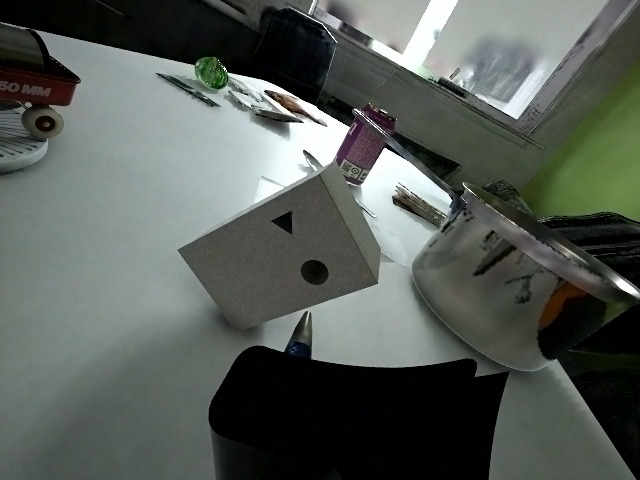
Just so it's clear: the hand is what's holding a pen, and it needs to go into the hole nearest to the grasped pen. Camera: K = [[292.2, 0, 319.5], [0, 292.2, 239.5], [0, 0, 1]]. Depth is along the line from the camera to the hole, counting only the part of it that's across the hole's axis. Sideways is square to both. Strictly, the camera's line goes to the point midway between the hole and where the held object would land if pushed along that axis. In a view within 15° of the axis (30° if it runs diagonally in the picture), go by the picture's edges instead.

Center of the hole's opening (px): (314, 272)
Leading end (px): (307, 313)
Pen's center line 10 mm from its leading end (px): (301, 338)
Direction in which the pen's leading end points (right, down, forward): [0.15, -0.54, 0.82]
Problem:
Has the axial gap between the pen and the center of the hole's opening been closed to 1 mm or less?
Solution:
No
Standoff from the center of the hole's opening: 34 mm
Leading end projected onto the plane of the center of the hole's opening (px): (328, 265)
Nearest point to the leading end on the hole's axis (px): (290, 322)
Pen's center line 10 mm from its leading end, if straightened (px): (299, 334)
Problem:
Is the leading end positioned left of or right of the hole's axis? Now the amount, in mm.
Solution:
Right, 4 mm
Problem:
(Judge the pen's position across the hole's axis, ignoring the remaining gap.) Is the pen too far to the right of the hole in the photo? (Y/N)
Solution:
Y
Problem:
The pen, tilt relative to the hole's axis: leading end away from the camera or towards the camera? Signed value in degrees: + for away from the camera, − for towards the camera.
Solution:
-7
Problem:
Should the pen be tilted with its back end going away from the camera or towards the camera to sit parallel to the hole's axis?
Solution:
Towards
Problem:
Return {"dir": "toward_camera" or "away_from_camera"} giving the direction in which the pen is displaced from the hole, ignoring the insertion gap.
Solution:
{"dir": "toward_camera"}
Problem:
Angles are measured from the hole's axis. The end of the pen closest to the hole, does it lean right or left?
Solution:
It leans left.
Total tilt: 10°
